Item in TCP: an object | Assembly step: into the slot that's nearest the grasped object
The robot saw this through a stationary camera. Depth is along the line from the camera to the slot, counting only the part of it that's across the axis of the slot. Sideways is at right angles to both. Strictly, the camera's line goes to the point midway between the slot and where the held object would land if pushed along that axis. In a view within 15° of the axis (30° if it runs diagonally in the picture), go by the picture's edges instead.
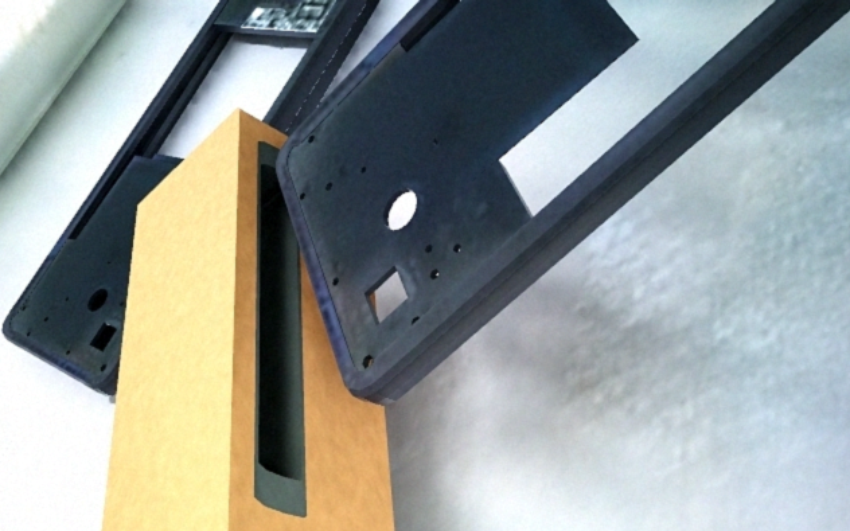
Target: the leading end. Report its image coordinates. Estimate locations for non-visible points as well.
(314, 274)

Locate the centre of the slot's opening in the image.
(279, 304)

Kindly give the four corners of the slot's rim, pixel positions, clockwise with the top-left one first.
(260, 160), (295, 179), (302, 482), (258, 468)

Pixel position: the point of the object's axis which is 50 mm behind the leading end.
(490, 105)

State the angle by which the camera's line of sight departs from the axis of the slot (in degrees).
51 degrees

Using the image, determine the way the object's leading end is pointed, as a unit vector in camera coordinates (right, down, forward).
[-0.70, 0.64, 0.34]

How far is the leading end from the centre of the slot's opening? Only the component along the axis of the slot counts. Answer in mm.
10 mm

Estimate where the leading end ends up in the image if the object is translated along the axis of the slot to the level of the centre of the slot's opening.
(284, 298)

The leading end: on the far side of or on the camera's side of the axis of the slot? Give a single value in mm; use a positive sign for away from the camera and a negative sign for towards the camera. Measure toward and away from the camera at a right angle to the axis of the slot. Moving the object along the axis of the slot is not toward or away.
3

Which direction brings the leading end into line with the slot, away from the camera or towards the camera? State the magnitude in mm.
towards, 3 mm

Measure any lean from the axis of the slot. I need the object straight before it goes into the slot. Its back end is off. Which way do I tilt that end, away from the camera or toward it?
Toward the camera.

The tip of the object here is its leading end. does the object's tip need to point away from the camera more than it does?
yes

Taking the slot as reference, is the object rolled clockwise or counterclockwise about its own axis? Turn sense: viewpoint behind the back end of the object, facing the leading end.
counterclockwise

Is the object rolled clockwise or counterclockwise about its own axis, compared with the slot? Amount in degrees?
counterclockwise, 4 degrees

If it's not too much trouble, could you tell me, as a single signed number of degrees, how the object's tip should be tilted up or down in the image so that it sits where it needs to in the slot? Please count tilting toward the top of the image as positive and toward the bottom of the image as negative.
+5°

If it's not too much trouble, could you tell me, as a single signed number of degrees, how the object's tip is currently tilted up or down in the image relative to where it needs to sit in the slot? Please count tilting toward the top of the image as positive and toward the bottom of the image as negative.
-5°
